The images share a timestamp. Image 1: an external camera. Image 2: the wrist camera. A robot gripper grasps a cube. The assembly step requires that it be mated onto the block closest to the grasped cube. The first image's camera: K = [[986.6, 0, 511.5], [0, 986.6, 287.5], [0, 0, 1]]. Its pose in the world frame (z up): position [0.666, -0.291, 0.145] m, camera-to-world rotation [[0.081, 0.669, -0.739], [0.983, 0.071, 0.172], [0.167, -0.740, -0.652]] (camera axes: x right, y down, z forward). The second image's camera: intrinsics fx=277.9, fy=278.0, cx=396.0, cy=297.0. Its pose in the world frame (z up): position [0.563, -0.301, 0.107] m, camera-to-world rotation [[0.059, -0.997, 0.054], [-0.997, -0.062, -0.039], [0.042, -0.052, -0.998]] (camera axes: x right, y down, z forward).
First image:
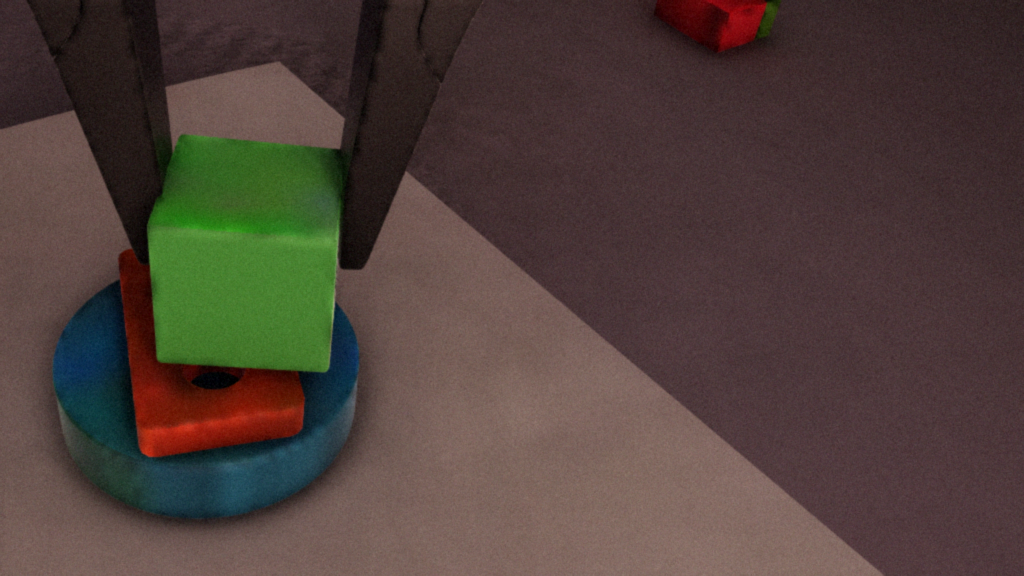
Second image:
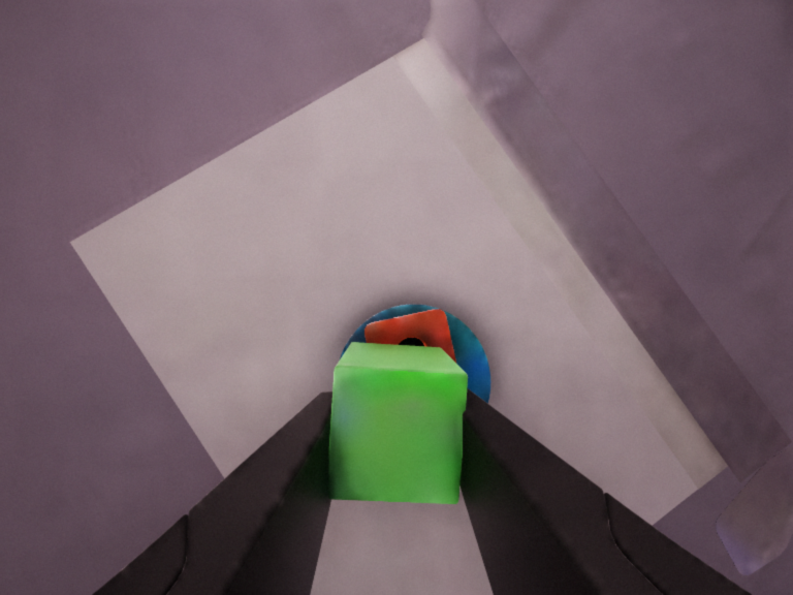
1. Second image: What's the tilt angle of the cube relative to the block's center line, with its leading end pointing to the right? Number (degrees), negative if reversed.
1.3

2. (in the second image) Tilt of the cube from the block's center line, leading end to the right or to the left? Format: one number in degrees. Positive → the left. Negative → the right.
-1.3

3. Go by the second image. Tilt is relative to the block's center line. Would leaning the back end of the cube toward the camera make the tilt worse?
No

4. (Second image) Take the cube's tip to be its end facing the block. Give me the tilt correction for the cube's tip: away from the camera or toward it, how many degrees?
Away from the camera, 3.9°

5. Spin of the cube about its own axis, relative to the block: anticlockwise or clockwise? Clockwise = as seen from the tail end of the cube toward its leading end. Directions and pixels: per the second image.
clockwise

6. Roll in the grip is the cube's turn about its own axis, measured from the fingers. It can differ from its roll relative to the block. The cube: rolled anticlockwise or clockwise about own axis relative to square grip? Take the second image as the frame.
clockwise
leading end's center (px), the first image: x=253, y=316
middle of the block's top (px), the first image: x=206, y=322
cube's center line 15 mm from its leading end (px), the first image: x=253, y=246
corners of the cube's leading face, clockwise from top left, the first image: x=185, y=263, x=337, y=275, x=328, y=375, x=155, y=365
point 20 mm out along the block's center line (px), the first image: x=202, y=231
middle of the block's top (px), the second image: x=418, y=386
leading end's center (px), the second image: x=393, y=389
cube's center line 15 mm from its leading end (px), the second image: x=395, y=411
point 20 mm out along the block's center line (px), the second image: x=429, y=410
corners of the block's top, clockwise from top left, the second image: x=361, y=324, x=445, y=306, x=476, y=449, x=391, y=469
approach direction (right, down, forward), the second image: [-0.04, 0.05, 1.00]
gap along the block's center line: 1.3 mm
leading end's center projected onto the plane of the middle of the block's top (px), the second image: x=393, y=388
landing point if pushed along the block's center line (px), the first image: x=253, y=321

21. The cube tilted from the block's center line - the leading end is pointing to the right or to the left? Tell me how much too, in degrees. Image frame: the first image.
0.6° left

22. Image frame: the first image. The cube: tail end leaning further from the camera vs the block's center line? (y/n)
yes

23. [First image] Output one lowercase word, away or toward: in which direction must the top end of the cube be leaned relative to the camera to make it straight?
toward
